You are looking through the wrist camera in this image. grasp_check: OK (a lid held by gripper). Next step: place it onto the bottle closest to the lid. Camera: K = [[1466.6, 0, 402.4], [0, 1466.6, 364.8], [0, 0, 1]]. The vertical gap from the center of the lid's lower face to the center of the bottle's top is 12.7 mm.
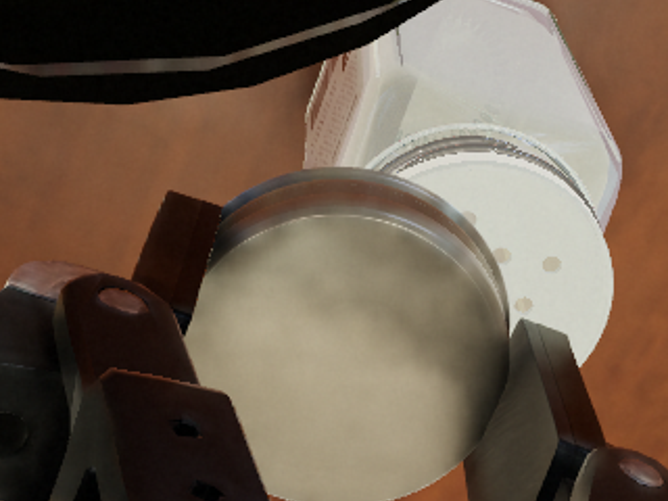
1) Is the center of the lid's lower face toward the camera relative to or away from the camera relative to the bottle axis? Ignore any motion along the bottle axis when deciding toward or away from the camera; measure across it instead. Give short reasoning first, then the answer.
Leading end at x=339, y=324, bottle at x=474, y=297
Gap along the axis ≈ 12.7 mm
Pushed straight on, it lands at x=339, y=283
Its miss has a component of 27.8 px toward the camera
Scale that way ≈ 6.43 px/mm
Offset = 27.8 / 6.43 = 4.3 mm
Answer: toward
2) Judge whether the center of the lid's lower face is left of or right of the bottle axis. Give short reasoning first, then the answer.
Leading end at x=339, y=324, bottle at x=474, y=297
Gap along the axis ≈ 12.7 mm
Pushed straight on, it lands at x=339, y=283
Its miss has a component of 132.7 px left
Scale that way ≈ 7.14 px/mm
Offset = 132.7 / 7.14 = 18.6 mm
Answer: left
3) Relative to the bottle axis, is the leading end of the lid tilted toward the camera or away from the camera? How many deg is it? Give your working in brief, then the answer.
If it were straight, the lid would be seen about 27° from end-on
It's seen about 27° from end-on
Its back end leans 27 - 27 = 0°
Answer: 0°
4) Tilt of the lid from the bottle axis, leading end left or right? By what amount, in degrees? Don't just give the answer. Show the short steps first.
Leading end at x=339, y=324
10 mm back along its center line: x=338, y=360
If it were straight, that would be at x=340, y=360
The difference has a component of 1.4 px left
At about 7.95 px/mm, that's 1.4 / 7.95 = 0.2 mm
Its back end leans asin(0.2 / 10) = 1° that way, so its leading end points right
Answer: right, 1°
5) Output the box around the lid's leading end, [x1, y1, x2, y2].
[169, 164, 509, 468]
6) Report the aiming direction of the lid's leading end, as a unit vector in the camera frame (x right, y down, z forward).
[-0.02, -0.47, 0.88]
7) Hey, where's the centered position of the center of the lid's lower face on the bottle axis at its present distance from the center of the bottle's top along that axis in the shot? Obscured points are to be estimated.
x=482, y=338
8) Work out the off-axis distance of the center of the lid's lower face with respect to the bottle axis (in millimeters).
19.1 mm
